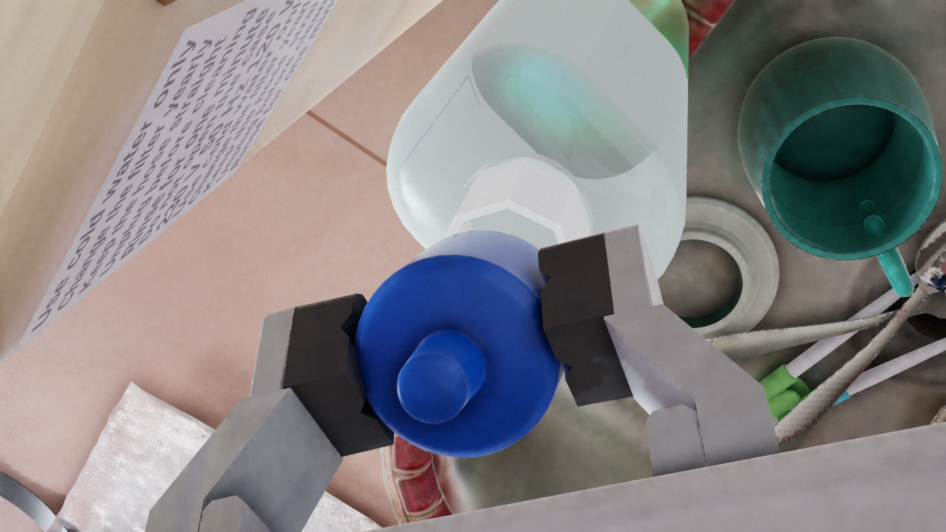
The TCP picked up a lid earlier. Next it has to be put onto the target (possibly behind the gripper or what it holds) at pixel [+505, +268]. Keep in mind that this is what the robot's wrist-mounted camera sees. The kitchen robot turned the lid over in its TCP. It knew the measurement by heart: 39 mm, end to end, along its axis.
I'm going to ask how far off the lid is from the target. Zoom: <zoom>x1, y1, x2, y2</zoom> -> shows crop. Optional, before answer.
<zoom>320, 62, 790, 532</zoom>
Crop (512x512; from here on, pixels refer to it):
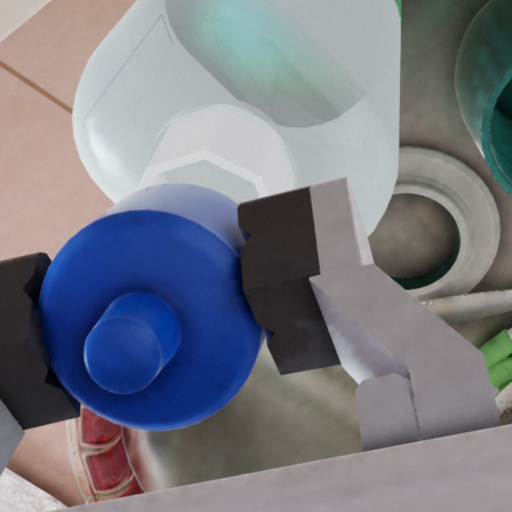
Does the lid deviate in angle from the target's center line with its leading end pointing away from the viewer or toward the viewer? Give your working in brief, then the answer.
Leading end at (180, 280)
30 mm back along its center line: (134, 338)
If it were straight, that would be at (137, 390)
The difference has a component of 44.2 px toward the viewer
At about 6.9 px/mm, that's 44.2 / 6.9 = 6.4 mm
Its tail end leans asin(6.4 / 30) = 12° that way, so its leading end points away from the viewer
So: away
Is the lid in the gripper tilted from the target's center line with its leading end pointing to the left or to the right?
right
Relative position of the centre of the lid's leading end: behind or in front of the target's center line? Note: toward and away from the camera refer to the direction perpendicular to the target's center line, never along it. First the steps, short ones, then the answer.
Leading end at (180, 280), target at (202, 224)
Gap along the axis ≈ 6.6 mm
Pushed straight on, it lands at (187, 260)
Its miss has a component of 38.5 px away from the viewer
Scale that way ≈ 5.97 px/mm
Offset = 38.5 / 5.97 = 6.4 mm
So: behind
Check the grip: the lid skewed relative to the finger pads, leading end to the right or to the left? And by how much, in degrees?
1 degree right
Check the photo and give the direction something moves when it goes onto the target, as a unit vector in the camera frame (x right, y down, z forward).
[0.18, -0.41, 0.89]
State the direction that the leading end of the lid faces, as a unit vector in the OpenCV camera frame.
[0.19, -0.19, 0.96]
